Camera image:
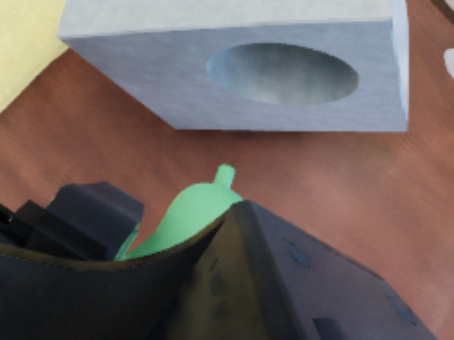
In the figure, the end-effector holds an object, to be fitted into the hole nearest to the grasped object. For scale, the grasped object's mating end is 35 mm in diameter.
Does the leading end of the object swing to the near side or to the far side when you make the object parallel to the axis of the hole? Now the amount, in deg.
Near side, 6.7°

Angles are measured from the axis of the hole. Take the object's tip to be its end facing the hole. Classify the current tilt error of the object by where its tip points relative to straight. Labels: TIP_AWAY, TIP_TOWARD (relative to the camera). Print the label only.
TIP_AWAY

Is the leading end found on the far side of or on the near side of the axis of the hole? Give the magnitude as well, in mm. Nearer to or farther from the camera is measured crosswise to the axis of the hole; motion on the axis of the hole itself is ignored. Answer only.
Far side, 4.7 mm

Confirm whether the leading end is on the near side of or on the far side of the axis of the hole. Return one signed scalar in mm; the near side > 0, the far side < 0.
-4.7

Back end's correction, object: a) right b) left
a

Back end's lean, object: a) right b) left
b
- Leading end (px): (227, 166)
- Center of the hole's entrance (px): (282, 77)
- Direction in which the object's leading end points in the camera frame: [0.31, -0.86, 0.41]
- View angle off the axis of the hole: 67.1°
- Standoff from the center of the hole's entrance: 24.4 mm
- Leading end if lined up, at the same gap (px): (272, 168)
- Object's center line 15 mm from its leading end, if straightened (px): (220, 224)
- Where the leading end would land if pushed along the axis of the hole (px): (239, 79)
